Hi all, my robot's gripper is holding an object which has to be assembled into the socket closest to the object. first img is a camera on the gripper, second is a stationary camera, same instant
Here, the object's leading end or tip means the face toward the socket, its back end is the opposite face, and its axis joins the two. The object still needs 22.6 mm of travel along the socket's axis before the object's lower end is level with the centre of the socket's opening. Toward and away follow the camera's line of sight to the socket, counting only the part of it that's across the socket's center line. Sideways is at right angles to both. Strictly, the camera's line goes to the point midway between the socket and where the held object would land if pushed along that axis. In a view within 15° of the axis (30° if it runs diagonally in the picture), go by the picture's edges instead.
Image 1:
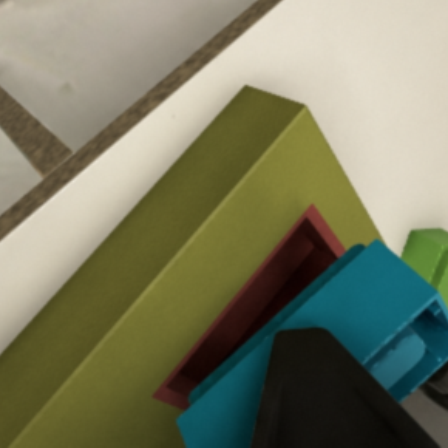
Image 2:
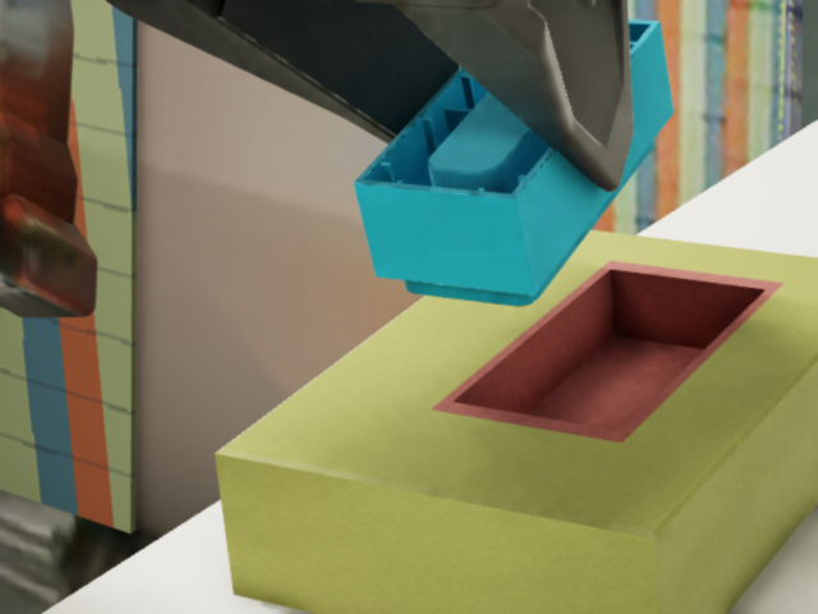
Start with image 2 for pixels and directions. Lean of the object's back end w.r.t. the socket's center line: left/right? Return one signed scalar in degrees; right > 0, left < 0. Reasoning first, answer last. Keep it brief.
Leading end at (534, 214)
20 mm back along its center line: (516, 119)
If it were straight, that would be at (527, 111)
The difference has a component of 11.4 px left
At about 5.57 px/mm, that's 11.4 / 5.57 = 2.0 mm
Its back end leans asin(2.0 / 20) = 6° that way, so its leading end points right
Answer: -6
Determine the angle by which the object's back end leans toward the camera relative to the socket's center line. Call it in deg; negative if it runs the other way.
10
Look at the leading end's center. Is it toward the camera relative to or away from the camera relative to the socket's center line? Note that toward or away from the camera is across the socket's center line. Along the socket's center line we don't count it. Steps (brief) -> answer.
Image 2: leading end at (534, 214), socket at (615, 343)
Image 1: leading end at (294, 336), socket at (263, 319)
Let g be the gap along the axis, d the offset away from image 2's camera, and s the offset to the right in image 2
s ≈ -13.4 mm
In image 2 it looks 24.4 mm out along the axis: 0.91 g + 0.41 d + 0.01 s = 24.4
In image 1 it looks -1.8 mm across the axis (down is positive): -0.87 d - 0.49 s = -1.8
Solving: g = 22.6 mm, d = 9.6 mm
Answer: away
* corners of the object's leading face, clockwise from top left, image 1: (182, 398), (359, 238), (390, 283), (237, 421)
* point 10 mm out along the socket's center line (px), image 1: (284, 337)
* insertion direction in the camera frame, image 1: [-0.61, -0.37, 0.70]
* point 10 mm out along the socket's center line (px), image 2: (612, 293)
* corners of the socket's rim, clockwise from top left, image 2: (452, 401), (610, 269), (766, 289), (621, 430)
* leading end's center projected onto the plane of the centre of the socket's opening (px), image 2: (542, 326)
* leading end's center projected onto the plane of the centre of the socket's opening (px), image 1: (243, 292)
